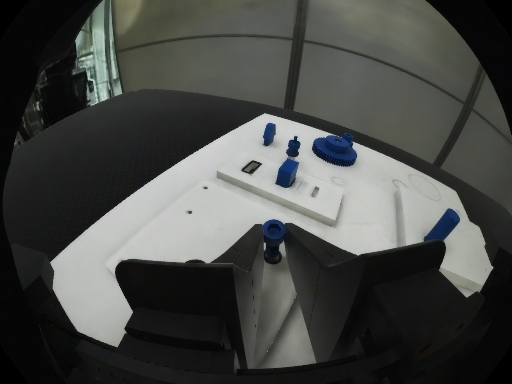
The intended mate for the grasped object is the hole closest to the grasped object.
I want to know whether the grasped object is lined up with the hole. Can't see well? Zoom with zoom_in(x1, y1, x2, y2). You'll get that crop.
zoom_in(210, 210, 310, 310)
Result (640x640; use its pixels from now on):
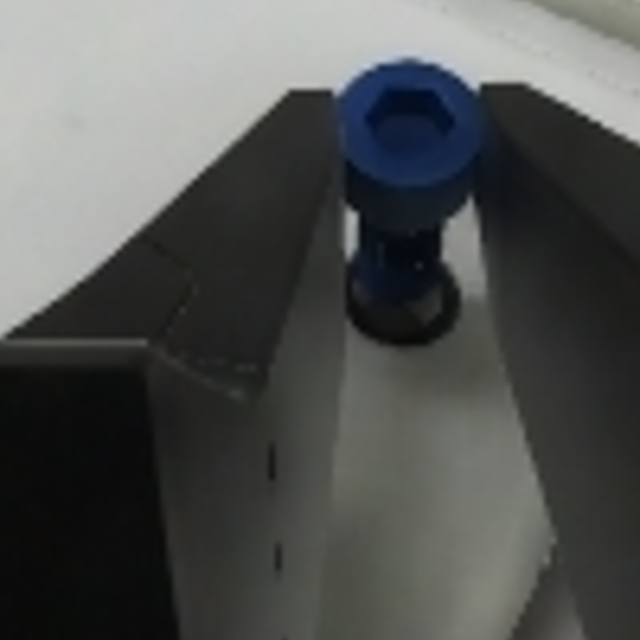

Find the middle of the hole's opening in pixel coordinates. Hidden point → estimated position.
(398, 292)

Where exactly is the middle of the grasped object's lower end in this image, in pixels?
(397, 271)

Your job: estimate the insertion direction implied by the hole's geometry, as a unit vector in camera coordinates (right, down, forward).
[-0.10, 0.76, 0.64]

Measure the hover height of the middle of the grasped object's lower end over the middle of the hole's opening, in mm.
1.4

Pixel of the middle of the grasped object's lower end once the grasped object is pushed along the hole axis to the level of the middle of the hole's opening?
(395, 279)

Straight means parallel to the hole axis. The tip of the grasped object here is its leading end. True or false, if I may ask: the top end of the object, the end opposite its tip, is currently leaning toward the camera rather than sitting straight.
True

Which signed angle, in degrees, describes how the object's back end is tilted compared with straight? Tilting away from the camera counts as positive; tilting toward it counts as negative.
-8°

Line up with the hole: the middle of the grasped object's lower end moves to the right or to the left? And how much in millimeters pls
0.7 mm right

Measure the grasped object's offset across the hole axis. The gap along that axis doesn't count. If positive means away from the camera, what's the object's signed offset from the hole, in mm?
+1.4 mm

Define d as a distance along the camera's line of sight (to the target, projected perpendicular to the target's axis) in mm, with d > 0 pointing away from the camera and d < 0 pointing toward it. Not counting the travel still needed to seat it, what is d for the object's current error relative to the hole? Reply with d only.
1.4
